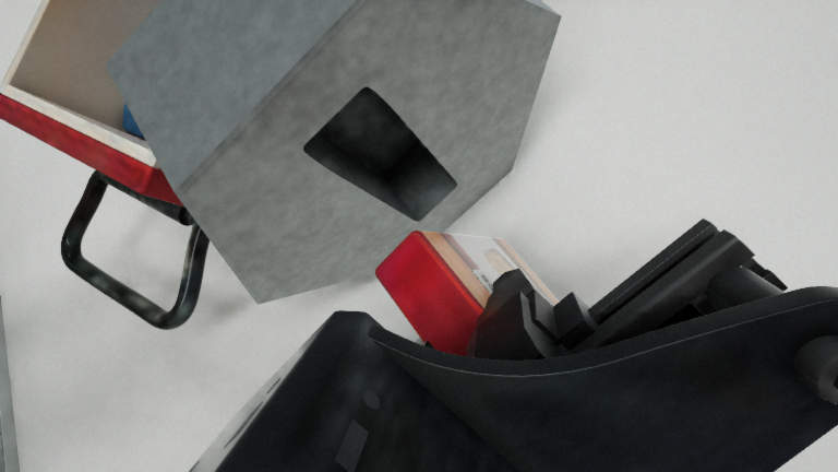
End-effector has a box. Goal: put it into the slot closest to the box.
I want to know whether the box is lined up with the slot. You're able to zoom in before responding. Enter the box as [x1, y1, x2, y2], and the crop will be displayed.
[190, 30, 550, 390]
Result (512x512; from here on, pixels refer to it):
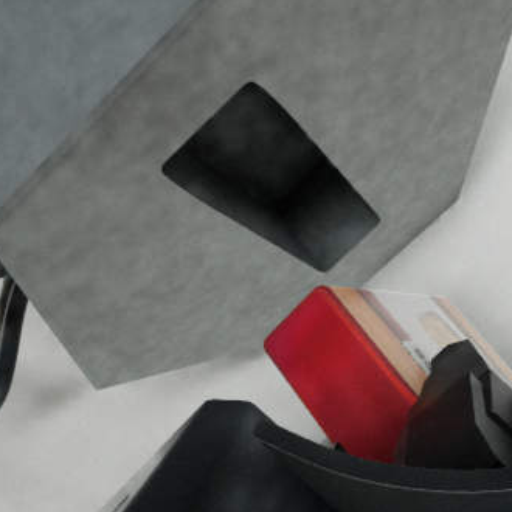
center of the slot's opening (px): (298, 202)
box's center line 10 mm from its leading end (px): (398, 347)
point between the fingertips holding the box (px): (428, 424)
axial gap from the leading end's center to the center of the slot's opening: 25.6 mm
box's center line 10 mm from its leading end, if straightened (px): (398, 346)
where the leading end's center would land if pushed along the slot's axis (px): (306, 236)

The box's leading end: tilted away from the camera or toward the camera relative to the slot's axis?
toward

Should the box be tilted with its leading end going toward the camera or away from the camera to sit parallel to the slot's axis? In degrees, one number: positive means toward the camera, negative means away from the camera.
-2

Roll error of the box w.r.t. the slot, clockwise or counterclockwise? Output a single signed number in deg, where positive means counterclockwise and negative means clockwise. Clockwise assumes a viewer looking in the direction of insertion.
11

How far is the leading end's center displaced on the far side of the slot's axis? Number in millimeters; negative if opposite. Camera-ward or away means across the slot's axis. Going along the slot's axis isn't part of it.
15.1

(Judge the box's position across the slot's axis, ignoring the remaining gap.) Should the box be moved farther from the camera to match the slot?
No
